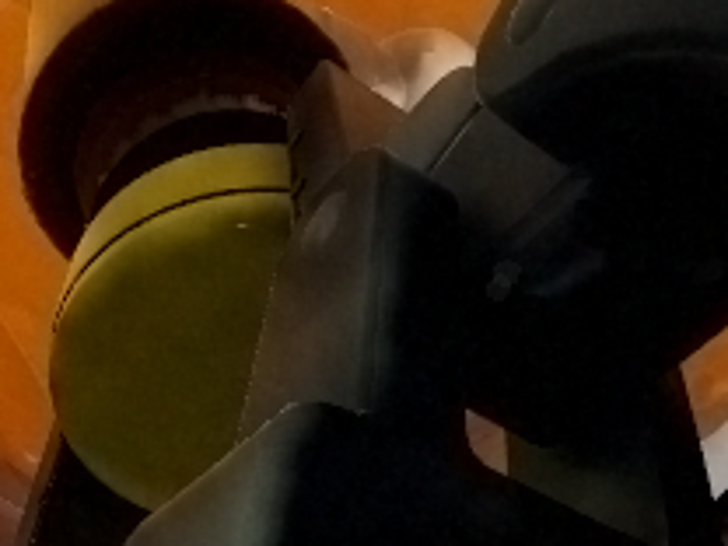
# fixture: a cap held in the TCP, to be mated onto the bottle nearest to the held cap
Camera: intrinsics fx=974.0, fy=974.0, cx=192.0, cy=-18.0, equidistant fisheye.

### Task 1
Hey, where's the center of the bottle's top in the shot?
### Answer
[226, 236]
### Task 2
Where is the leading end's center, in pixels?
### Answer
[251, 311]
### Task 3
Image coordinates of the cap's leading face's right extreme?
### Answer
[430, 257]
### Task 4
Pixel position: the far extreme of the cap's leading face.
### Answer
[299, 441]
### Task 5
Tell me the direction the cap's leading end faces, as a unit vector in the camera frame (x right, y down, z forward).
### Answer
[0.00, -0.25, 0.97]
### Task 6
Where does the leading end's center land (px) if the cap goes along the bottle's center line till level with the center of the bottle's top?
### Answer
[229, 251]
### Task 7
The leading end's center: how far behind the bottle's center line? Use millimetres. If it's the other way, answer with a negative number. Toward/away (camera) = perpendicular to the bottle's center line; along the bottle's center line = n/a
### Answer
+2
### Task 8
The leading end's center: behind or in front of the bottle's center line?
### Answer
Behind
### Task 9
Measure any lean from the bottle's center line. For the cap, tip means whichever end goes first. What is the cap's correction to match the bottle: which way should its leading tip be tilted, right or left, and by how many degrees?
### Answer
Left, 8 degrees
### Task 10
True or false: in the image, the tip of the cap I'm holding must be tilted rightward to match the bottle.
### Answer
False
